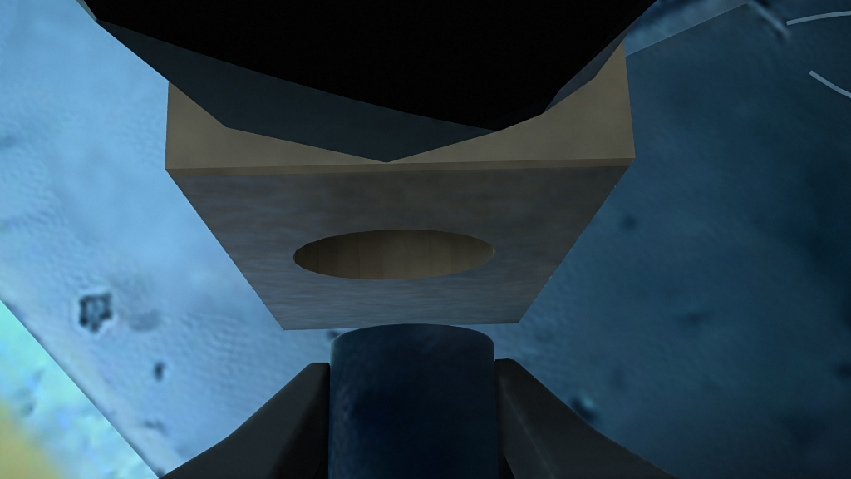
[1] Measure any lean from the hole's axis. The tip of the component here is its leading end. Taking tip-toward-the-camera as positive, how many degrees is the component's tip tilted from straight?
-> -4.0 degrees

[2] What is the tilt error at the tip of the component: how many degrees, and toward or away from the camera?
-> 4.0° away from the camera

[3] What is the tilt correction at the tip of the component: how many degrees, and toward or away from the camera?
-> 4.0° toward the camera

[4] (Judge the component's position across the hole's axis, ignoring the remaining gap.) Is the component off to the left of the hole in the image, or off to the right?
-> It's off to the right.

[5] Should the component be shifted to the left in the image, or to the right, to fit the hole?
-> It should be shifted to the left.

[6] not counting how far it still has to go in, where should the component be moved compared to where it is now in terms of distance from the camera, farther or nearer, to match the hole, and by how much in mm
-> nearer, 7.7 mm

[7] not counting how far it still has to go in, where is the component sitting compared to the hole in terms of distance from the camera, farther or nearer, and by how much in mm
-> farther, 7.7 mm

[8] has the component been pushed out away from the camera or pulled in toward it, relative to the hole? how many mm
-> pushed out away from the camera, 7.7 mm
